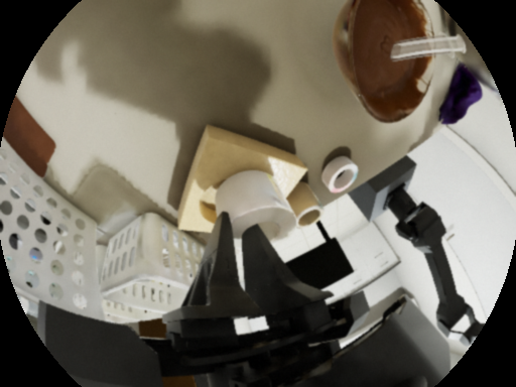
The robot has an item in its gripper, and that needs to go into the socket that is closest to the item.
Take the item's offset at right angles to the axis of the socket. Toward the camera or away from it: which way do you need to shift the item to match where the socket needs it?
Away

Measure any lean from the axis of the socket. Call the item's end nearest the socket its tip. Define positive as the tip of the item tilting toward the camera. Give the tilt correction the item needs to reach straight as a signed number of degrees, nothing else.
2.9

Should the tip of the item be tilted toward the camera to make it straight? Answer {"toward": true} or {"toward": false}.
{"toward": true}

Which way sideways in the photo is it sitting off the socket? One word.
right

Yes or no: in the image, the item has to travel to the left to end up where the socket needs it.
Yes

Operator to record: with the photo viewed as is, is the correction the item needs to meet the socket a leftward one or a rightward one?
Leftward
